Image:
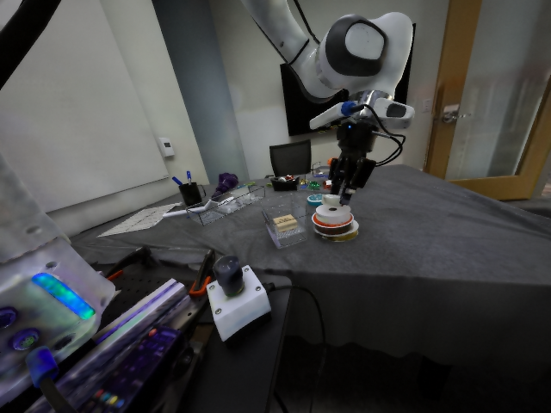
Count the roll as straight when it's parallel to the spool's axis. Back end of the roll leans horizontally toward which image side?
Right
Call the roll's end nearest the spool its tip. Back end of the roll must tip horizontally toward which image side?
Left
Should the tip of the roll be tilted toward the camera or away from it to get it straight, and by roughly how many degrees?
Away from the camera, 9°
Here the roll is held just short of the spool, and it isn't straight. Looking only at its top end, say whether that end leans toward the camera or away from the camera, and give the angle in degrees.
Away from the camera, 9°
